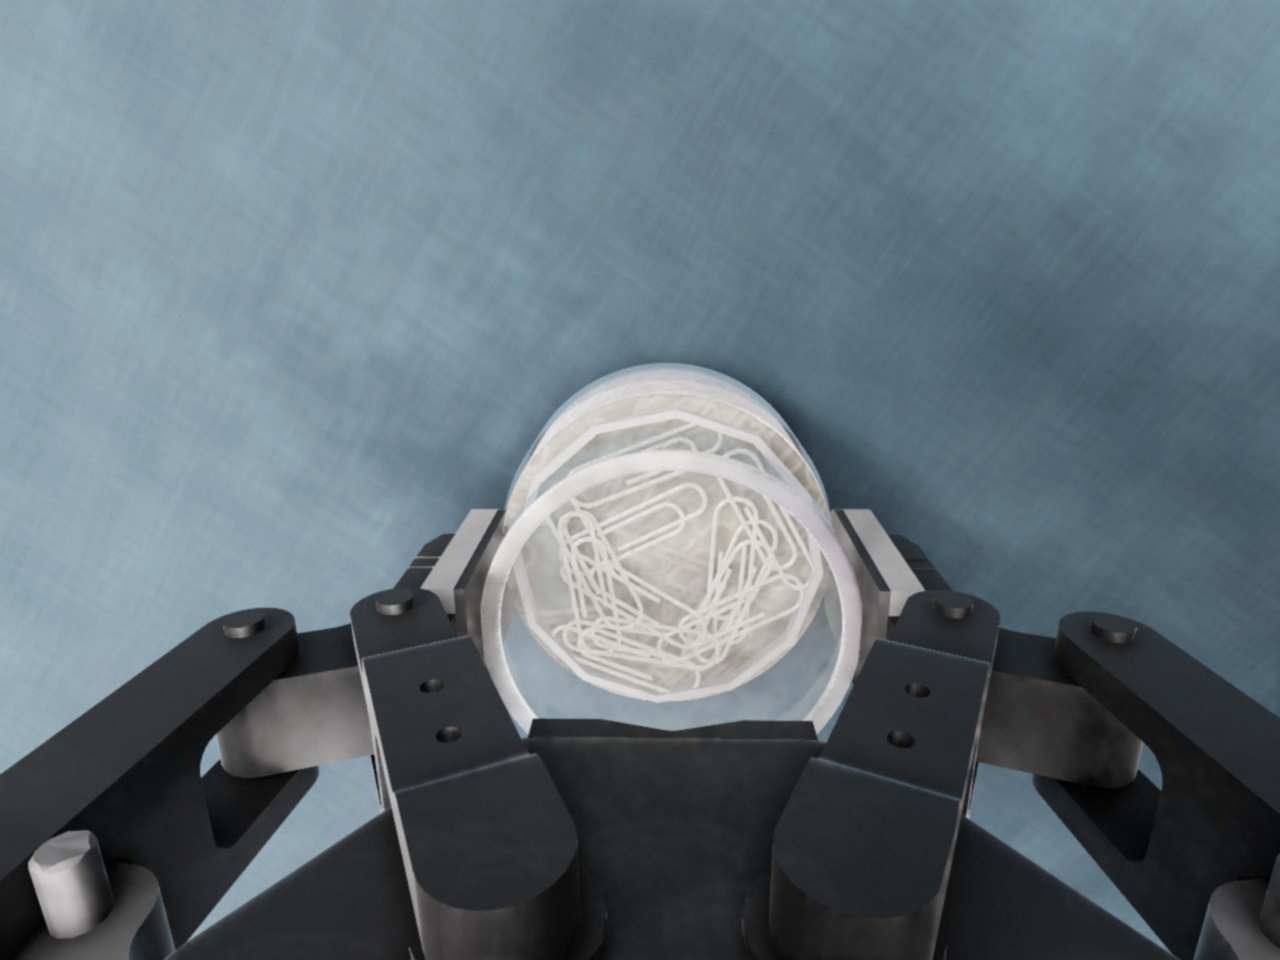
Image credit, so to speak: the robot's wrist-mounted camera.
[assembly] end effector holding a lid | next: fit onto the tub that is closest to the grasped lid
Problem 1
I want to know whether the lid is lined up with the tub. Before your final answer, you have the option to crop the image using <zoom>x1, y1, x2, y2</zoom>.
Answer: <zoom>370, 310, 990, 930</zoom>
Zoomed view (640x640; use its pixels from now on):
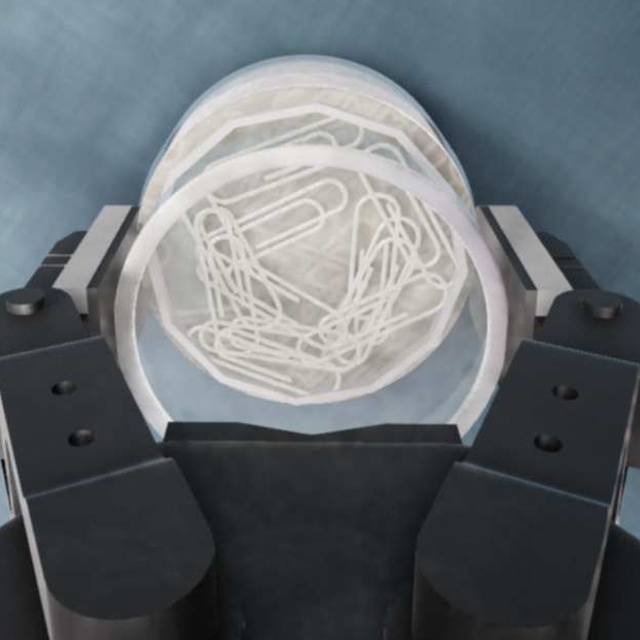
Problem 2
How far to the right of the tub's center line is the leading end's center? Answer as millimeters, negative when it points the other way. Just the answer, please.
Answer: 0.4
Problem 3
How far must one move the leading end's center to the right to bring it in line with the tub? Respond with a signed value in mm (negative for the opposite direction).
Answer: -0.4
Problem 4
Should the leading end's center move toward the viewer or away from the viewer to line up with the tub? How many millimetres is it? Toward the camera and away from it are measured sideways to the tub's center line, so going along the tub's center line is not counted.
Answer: Toward, 6.2 mm
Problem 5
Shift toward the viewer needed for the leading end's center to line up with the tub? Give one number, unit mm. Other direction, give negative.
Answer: 6.2
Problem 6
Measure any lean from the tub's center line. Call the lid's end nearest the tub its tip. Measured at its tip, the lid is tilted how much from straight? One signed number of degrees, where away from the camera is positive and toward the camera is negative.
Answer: -2°
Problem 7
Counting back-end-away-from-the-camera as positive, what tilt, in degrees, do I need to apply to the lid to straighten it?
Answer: -2 degrees
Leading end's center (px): (309, 301)
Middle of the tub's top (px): (306, 262)
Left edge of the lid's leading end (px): (129, 303)
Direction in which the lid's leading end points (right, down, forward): [0.03, -0.31, 0.95]
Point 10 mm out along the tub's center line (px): (306, 286)
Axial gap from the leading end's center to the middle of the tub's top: 2.0 mm
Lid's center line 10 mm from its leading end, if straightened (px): (310, 328)
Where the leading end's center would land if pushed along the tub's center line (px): (309, 296)
